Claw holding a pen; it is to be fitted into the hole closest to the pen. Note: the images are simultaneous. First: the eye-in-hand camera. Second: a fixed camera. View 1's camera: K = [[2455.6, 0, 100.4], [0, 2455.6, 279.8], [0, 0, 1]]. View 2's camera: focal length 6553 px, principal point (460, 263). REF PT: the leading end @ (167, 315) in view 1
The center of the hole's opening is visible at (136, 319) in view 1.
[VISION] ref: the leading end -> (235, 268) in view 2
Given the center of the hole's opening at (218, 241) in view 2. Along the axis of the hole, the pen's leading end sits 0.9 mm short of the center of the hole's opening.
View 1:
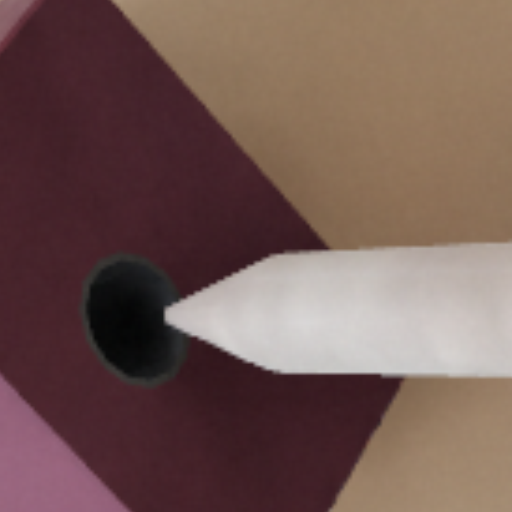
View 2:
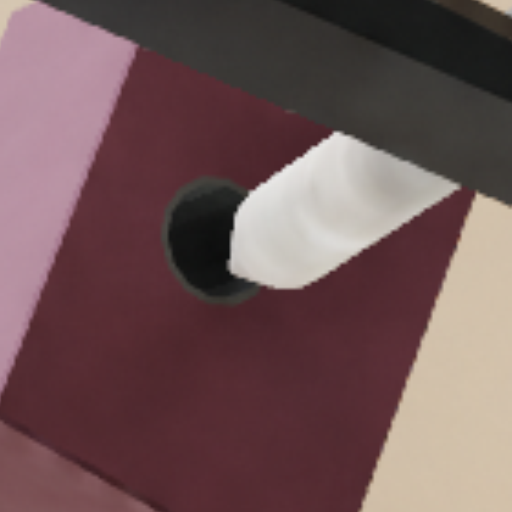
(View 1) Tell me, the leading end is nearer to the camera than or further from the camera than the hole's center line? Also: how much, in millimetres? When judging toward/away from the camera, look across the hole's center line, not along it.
3.0 mm further

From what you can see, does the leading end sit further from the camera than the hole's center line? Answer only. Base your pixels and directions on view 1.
yes

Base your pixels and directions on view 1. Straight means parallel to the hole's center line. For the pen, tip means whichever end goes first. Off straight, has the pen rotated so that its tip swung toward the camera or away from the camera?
Away from the camera
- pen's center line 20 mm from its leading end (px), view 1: (305, 313)
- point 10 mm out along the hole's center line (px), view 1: (206, 290)
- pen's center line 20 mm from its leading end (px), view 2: (293, 229)
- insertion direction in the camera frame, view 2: [-0.54, 0.19, 0.82]
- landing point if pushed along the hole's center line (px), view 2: (231, 270)
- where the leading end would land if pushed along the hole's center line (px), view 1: (161, 317)

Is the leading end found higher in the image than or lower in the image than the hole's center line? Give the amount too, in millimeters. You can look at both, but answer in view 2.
3.1 mm lower
